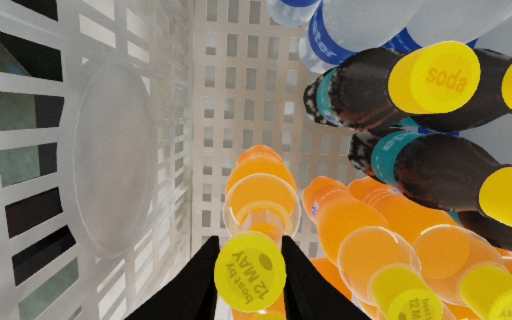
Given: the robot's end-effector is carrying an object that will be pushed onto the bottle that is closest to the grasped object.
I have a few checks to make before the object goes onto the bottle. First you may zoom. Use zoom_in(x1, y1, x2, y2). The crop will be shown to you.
zoom_in(180, 190, 300, 310)
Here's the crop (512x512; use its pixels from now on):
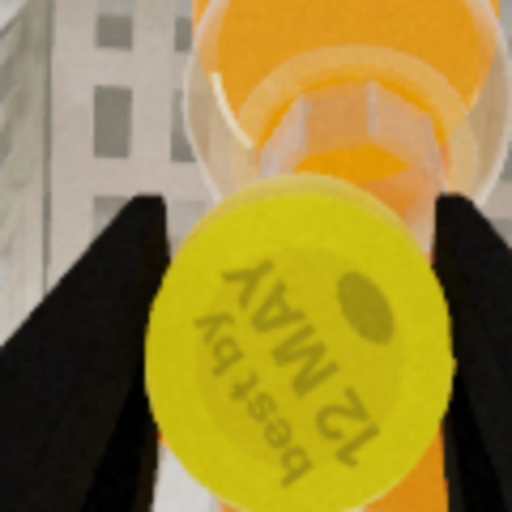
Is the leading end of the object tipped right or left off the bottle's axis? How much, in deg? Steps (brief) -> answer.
Leading end at [300, 308]
10 mm back along its center line: [299, 331]
If it were straight, that would be at [297, 369]
The difference has a component of 2.6 px right
At about 10.4 px/mm, that's 2.6 / 10.4 = 0.2 mm
Its tail end leans asin(0.2 / 10) = 1° that way, so its leading end points left
Answer: Left, 1 deg
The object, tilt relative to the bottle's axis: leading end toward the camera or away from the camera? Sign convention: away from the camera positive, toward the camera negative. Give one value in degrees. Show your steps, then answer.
If it were straight, the object would be seen about 33° from end-on
It's seen about 12° from end-on
Its tail end leans 33 - 12 = 21° toward the camera, so its leading end points away from the camera
Answer: 21
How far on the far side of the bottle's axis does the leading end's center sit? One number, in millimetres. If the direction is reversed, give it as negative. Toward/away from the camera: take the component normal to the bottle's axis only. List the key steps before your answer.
Leading end at [300, 308], bottle at [356, 226]
Gap along the axis ≈ 8.1 mm
Pushed straight on, it lands at [302, 265]
Its miss has a component of 39.7 px away from the camera
Scale that way ≈ 8.14 px/mm
Offset = 39.7 / 8.14 = 4.9 mm
Answer: 4.9
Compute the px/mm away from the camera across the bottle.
8.2
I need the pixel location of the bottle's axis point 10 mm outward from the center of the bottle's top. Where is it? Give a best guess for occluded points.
[358, 276]
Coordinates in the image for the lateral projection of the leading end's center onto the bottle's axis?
[358, 266]
